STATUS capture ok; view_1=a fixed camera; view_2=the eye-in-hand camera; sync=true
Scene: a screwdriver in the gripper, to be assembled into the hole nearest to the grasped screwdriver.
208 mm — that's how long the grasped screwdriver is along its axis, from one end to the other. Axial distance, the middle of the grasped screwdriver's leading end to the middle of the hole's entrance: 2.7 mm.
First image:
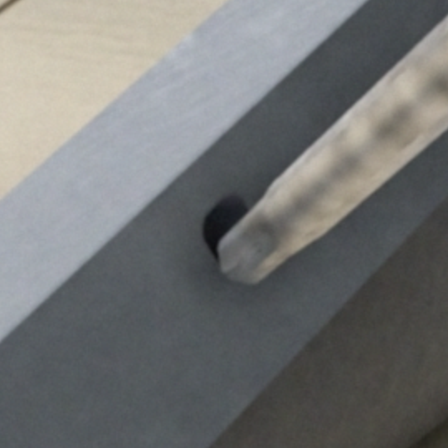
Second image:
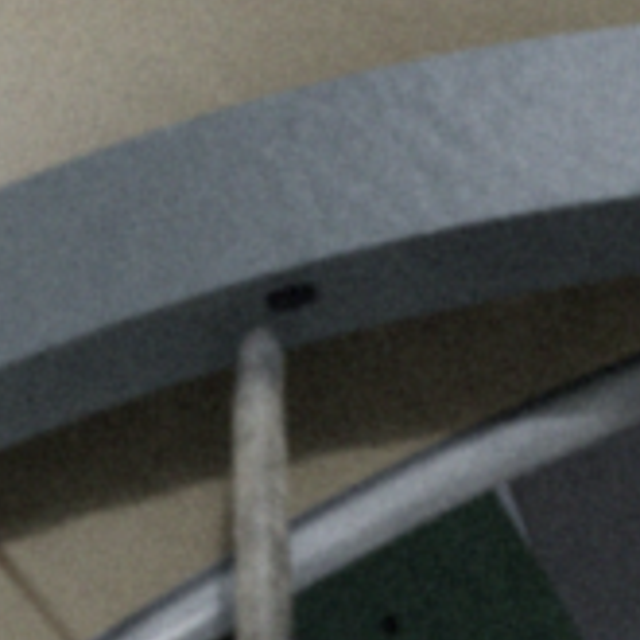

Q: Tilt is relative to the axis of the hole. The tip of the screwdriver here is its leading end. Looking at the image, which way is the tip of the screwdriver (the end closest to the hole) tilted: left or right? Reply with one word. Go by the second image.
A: right
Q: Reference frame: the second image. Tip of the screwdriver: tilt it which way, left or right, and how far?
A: 10° to the left
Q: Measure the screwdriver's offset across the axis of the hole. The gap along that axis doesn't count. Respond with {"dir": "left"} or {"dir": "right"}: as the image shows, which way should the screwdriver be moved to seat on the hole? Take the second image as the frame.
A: {"dir": "right"}
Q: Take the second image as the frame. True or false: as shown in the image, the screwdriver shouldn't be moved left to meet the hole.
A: True
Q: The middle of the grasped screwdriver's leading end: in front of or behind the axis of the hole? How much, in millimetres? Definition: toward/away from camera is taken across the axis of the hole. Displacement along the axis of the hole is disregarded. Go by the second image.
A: behind, 1 mm
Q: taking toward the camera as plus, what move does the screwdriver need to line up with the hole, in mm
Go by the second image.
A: +1 mm
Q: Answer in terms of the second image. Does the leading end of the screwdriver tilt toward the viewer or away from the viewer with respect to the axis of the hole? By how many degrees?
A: away, 22°
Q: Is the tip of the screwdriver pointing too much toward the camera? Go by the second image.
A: No
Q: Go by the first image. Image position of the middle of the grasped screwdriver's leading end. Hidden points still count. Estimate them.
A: (228, 271)
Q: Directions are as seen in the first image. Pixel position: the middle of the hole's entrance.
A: (231, 233)
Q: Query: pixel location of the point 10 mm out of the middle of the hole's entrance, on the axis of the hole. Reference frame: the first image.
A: (314, 217)
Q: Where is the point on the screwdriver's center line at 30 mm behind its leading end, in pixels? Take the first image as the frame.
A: (377, 136)
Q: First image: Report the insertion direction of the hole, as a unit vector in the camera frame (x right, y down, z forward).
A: [-0.57, 0.07, 0.82]
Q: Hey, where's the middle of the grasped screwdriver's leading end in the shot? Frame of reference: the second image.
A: (261, 329)
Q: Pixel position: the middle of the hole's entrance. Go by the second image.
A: (292, 297)
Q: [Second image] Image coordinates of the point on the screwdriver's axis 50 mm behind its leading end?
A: (266, 601)
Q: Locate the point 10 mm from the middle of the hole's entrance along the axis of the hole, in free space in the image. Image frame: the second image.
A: (316, 357)
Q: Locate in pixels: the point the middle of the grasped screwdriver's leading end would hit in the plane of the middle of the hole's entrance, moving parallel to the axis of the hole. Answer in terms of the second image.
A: (255, 313)
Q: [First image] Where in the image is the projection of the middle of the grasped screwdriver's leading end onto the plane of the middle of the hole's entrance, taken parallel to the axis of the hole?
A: (206, 275)
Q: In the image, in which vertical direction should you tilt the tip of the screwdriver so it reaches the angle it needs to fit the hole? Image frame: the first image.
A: Up
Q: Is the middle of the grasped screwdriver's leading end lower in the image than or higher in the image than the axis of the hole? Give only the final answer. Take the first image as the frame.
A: lower
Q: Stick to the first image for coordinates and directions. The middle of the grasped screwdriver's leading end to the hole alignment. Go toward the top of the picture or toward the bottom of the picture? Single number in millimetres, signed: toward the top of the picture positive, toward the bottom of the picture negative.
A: 3
